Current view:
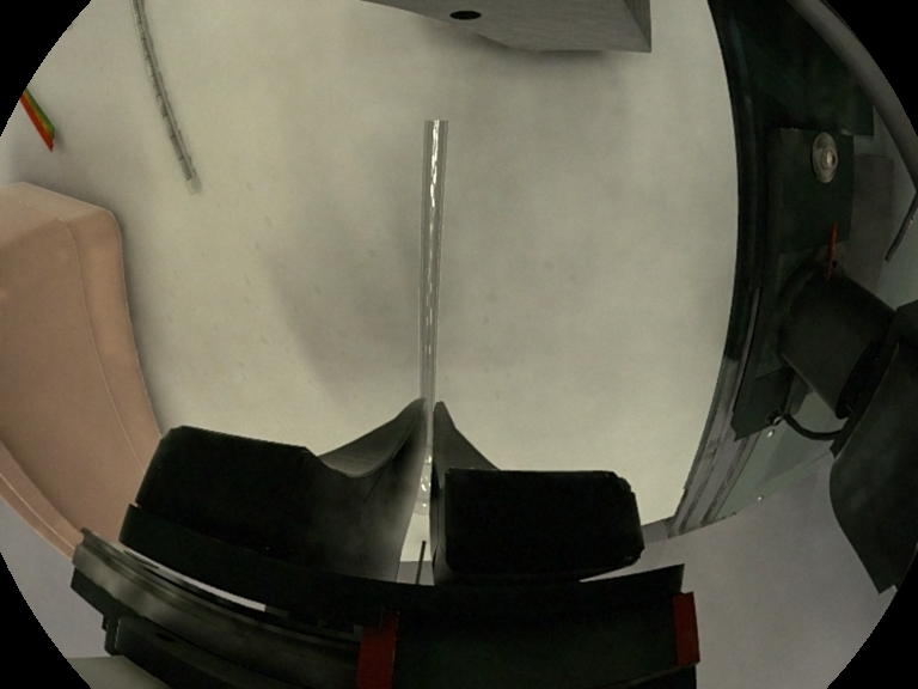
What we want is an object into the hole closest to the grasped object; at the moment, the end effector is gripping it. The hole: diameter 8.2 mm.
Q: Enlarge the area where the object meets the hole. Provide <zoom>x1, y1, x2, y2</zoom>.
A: <zoom>310, 0, 570, 260</zoom>
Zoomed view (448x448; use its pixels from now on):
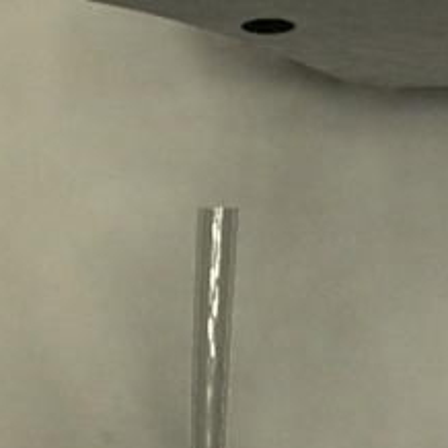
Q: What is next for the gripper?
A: Swing the object's back end 5 deg to the right and 3 deg toward the viewer, pivoting on its leading end. Move the object 8 mm to the right and 1 mm toward the viewer. Then slide it straight in.
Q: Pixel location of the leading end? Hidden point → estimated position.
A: [218, 207]
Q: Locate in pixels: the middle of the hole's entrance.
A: [268, 26]
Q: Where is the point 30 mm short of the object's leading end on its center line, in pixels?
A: [209, 387]
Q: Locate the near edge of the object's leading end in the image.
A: [217, 207]
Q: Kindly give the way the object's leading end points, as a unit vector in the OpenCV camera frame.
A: [0.07, -0.80, -0.60]
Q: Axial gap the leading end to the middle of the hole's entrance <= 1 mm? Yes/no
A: No
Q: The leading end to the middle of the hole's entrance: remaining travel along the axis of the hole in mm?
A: 30 mm
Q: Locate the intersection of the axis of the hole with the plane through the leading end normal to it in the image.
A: [271, 205]
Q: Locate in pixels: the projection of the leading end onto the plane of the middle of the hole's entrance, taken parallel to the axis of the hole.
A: [213, 30]
